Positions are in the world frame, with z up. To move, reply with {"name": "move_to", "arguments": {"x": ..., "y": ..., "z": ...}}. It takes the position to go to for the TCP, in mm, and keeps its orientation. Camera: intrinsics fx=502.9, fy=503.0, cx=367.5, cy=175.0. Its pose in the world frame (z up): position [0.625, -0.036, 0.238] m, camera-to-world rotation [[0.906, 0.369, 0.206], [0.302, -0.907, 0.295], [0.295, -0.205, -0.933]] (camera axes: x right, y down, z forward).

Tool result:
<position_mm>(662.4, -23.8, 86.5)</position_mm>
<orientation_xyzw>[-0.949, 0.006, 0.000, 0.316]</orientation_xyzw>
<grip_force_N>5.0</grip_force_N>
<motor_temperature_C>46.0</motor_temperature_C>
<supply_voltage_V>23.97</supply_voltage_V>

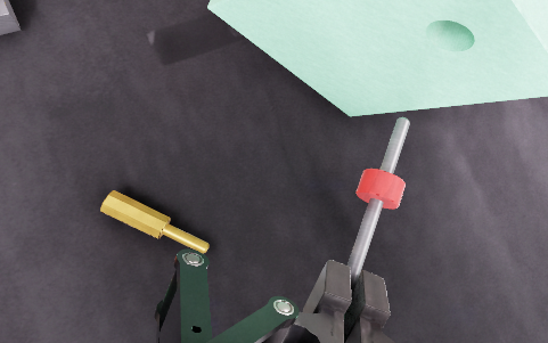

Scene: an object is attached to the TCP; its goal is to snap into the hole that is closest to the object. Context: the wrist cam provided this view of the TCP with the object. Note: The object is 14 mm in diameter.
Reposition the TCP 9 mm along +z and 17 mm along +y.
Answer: {"name": "move_to", "arguments": {"x": 662.4, "y": -6.8, "z": 95.5}}
